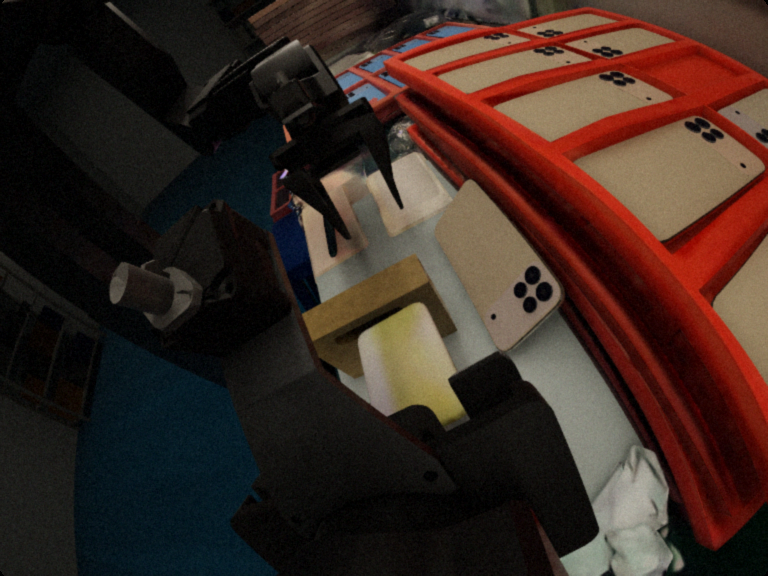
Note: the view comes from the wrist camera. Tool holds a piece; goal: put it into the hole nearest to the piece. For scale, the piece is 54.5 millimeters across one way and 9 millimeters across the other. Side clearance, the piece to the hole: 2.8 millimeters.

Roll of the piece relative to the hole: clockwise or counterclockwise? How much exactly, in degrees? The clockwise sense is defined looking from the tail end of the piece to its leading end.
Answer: counterclockwise, 1 degree
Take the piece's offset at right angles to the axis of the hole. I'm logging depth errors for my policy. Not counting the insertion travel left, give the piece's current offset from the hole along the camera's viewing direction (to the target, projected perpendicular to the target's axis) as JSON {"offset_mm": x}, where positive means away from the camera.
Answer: {"offset_mm": -20}
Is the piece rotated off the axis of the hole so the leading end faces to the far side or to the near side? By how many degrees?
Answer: far side, 12 degrees
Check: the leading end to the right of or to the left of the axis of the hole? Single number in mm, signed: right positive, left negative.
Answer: 16
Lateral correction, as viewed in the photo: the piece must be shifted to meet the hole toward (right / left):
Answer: Left
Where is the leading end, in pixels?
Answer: (389, 319)
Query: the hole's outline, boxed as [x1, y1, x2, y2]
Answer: [334, 307, 404, 345]
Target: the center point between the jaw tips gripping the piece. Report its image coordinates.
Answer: (418, 404)
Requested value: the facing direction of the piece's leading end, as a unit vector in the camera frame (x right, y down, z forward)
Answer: [-0.21, -0.58, 0.79]
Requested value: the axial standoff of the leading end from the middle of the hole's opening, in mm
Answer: 12 mm
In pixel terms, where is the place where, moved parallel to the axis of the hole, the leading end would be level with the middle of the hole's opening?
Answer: (385, 306)
